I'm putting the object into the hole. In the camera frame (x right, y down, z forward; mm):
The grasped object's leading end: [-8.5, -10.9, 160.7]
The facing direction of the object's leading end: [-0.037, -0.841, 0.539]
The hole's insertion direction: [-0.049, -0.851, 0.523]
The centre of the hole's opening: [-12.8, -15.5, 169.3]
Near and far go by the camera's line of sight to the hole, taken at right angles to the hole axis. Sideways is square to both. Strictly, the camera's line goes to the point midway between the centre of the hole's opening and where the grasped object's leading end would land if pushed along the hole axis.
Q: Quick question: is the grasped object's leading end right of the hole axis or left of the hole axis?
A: right
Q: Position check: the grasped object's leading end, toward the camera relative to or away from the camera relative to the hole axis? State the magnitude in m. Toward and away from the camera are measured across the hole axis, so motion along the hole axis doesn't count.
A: toward, 0.0051 m
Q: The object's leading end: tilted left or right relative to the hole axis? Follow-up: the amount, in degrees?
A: right, 1°
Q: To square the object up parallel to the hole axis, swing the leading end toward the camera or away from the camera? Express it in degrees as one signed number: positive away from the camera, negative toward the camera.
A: -1
